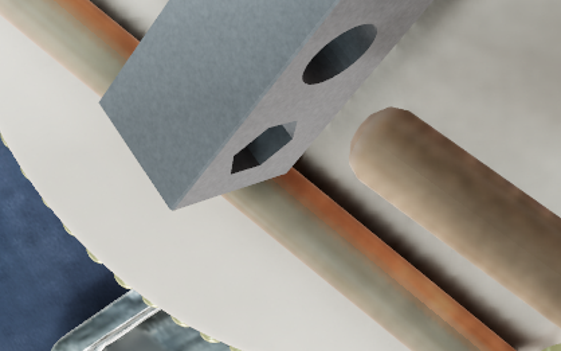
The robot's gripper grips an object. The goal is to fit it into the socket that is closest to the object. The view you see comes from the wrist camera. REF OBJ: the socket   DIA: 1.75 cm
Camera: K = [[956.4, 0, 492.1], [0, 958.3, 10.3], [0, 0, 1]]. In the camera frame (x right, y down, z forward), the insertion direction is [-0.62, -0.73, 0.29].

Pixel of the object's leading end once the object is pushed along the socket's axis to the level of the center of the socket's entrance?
x=315, y=67
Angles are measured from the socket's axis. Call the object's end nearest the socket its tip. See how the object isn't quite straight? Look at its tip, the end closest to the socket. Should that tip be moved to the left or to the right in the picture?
Right
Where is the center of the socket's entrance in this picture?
x=340, y=54
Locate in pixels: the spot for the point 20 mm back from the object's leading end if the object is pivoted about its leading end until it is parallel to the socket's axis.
x=428, y=214
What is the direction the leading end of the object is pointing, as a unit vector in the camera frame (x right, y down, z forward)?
[-0.81, -0.53, 0.23]
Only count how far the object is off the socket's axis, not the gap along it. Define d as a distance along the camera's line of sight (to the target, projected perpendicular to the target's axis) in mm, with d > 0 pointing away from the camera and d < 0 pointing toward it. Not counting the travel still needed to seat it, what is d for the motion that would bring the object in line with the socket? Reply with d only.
2
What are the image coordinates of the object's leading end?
x=363, y=130
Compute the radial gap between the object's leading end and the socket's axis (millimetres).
6
